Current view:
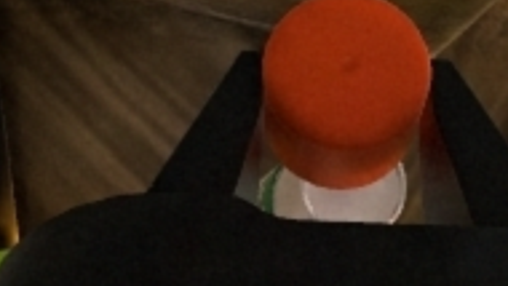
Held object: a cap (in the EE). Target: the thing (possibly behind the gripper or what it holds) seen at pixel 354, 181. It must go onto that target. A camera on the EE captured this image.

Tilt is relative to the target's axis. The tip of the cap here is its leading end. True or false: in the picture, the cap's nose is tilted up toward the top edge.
False

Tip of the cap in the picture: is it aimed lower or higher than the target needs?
lower

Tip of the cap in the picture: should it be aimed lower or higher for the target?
higher

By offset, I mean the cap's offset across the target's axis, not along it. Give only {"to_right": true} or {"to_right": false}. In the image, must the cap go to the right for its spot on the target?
{"to_right": true}

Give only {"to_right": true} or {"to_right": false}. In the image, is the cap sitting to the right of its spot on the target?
{"to_right": false}

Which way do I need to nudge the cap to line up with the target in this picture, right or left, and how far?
Right, 15.0 mm

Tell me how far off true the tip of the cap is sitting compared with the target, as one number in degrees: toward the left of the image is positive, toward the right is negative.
-15°

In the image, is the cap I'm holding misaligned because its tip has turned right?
Yes

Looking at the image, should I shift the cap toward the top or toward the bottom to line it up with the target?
Shift it toward the bottom of the image.

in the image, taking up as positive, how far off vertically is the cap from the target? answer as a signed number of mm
+2.4 mm

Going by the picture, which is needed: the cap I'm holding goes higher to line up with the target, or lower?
lower
